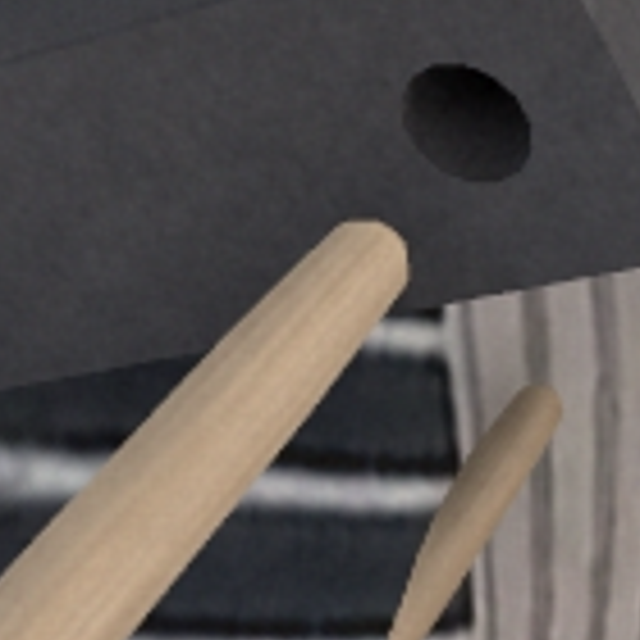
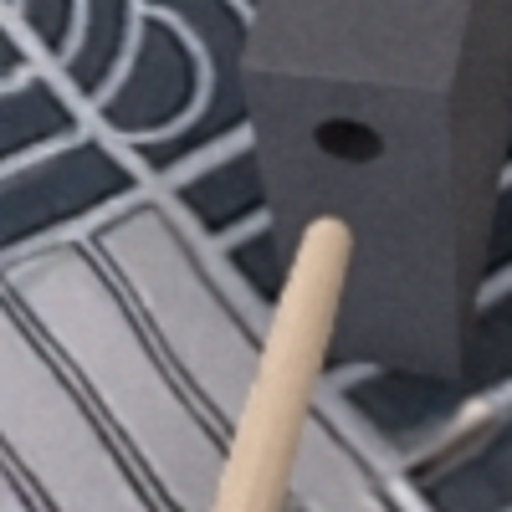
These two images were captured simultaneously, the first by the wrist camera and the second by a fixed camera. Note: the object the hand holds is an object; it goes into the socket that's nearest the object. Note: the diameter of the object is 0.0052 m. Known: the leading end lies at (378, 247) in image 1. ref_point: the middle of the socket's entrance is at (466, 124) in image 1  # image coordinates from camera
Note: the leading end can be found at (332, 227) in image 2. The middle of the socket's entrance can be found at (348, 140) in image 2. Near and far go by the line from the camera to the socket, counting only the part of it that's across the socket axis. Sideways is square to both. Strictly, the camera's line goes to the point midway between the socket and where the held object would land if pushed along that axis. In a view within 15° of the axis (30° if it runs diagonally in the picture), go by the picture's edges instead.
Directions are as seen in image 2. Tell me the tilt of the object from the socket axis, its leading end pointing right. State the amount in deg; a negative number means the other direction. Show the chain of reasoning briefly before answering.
Leading end at (332, 227)
20 mm back along its center line: (270, 431)
If it were straight, that would be at (279, 430)
The difference has a component of 8.9 px left
At about 12.53 px/mm, that's 8.9 / 12.53 = 0.7 mm
Its back end leans asin(0.7 / 20) = 2° that way, so its leading end points right
=> +2
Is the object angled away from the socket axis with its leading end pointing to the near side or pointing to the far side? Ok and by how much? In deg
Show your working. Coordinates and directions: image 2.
If it were straight, the object would be seen about 58° from end-on
It's seen about 60° from end-on
Its back end leans 60 - 58 = 2° to the far side, so its leading end points to the near side
=> near side, 2°
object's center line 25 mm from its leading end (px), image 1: (76, 593)
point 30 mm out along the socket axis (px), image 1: (153, 534)
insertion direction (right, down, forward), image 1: [0.48, -0.59, 0.65]
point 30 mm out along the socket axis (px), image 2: (271, 436)
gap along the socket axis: 9.2 mm
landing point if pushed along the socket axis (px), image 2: (354, 143)
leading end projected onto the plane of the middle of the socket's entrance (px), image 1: (464, 133)
